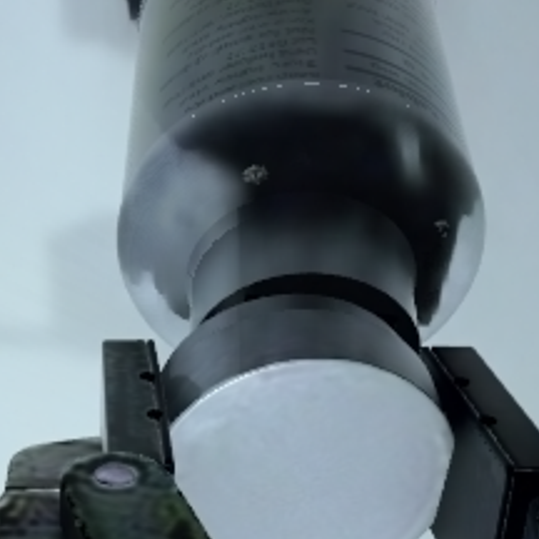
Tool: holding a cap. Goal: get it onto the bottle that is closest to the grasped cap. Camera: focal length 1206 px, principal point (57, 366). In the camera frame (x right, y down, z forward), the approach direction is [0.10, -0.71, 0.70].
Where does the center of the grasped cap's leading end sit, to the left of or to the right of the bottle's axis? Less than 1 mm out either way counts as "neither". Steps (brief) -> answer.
Leading end at (283, 403), bottle at (303, 359)
Gap along the axis ≈ 6.0 mm
Pushed straight on, it lands at (282, 373)
Its miss has a component of 21.7 px to the left
Scale that way ≈ 7.15 px/mm
Offset = 21.7 / 7.15 = 3.0 mm
Answer: Left
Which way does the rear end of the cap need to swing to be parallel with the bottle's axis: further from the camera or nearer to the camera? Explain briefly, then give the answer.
If it were straight, the cap would be seen about 47° from end-on
It's seen about 39° from end-on
Its rear end leans 47 - 39 = 8° nearer to the camera, so its leading end points further from the camera
Answer: Further
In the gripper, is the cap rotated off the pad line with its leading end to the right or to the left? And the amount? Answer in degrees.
0 degrees
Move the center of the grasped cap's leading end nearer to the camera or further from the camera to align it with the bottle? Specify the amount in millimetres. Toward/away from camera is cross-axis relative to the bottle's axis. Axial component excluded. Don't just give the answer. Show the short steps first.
Leading end at (283, 403), bottle at (303, 359)
Gap along the axis ≈ 6.0 mm
Pushed straight on, it lands at (282, 373)
Its miss has a component of 13.2 px further from the camera
Scale that way ≈ 4.94 px/mm
Offset = 13.2 / 4.94 = 2.7 mm
Answer: Nearer, 2.7 mm
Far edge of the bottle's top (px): (306, 435)
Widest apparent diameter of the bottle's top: 233 px
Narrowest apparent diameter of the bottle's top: 161 px
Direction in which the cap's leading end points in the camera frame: [0.01, -0.59, 0.81]
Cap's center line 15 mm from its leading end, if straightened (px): (287, 487)
